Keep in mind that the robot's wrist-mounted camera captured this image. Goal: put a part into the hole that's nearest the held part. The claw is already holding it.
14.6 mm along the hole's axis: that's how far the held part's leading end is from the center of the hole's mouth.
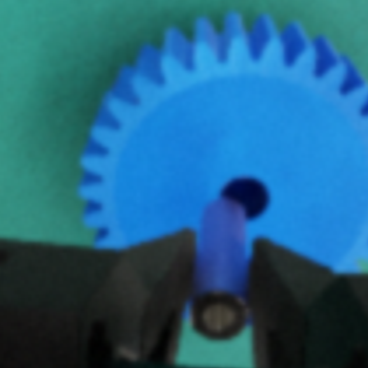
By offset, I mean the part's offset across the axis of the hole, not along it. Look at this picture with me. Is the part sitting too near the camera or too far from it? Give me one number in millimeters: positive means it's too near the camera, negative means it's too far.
+3 mm
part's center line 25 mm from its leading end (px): x=221, y=257
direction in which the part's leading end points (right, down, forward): [0.00, -0.23, 0.97]

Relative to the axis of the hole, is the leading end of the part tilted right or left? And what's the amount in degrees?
2° right

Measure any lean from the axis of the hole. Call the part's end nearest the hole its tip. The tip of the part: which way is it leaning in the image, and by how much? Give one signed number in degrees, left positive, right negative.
-2°
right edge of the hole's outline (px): x=267, y=197
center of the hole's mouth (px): x=244, y=199

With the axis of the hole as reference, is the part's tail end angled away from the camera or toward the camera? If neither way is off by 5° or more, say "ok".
toward

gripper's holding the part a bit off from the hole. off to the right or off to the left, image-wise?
to the left
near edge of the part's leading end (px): x=221, y=197
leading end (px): x=223, y=217
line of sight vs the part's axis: 22°
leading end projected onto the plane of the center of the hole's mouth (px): x=222, y=193
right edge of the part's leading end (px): x=245, y=216
